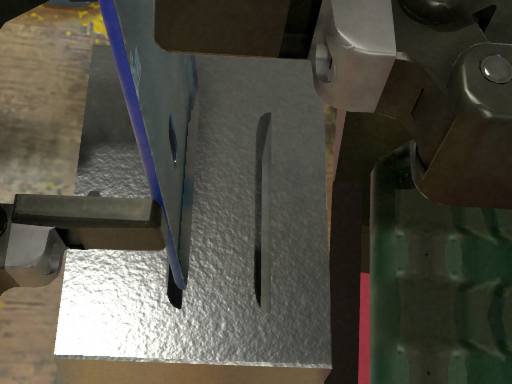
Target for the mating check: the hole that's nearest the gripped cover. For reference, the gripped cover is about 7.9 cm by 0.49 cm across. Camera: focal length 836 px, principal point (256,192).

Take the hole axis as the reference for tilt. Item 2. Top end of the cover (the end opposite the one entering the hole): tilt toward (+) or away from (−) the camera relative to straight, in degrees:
2°

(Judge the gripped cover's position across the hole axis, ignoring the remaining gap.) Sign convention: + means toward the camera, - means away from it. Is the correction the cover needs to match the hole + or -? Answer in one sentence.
The correction is +.

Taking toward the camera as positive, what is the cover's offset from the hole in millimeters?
-3.3 mm

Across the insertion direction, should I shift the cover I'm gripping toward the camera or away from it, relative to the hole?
I should shift it toward the camera.

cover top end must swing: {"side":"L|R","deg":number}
{"side":"R","deg":5}

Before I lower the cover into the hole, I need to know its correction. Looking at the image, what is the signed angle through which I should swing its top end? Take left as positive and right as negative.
-5°

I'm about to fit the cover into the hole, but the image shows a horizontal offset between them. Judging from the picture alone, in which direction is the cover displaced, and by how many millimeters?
Right, 2.9 mm.
